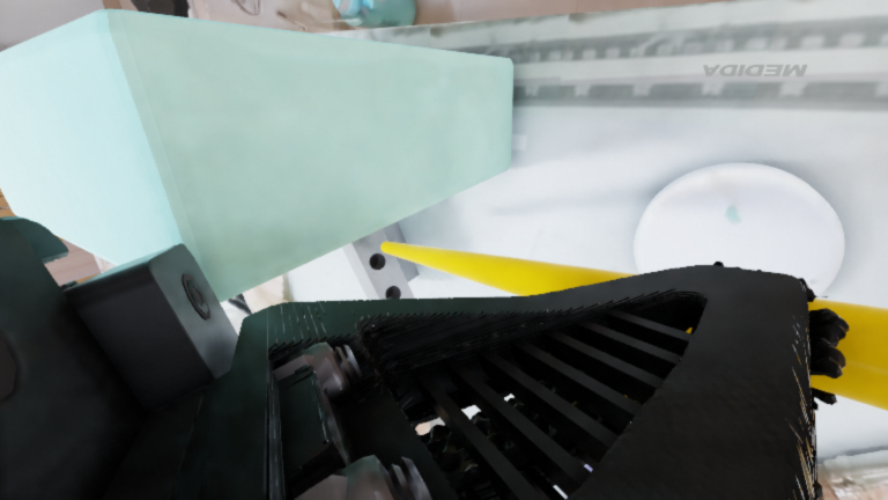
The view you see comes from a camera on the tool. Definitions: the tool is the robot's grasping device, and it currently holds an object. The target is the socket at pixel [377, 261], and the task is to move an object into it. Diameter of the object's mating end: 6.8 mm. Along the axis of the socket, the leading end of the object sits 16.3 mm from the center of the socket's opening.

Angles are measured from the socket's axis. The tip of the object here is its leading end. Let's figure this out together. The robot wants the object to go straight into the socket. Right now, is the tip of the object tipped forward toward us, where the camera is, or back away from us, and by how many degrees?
Forward toward us, 5 degrees.
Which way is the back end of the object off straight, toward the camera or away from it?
Away from the camera, by 5°.
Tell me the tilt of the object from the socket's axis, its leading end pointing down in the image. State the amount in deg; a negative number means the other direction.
-4
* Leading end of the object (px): (386, 247)
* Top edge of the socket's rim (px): (378, 253)
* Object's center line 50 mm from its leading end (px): (430, 257)
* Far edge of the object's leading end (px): (391, 247)
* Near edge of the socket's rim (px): (369, 260)
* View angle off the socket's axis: 16 deg
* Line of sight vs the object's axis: 22 deg
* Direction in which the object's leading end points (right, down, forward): [-0.51, -0.09, 0.86]
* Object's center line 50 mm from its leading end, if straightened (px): (423, 248)
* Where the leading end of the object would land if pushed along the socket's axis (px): (377, 246)
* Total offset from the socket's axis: 8.5 mm
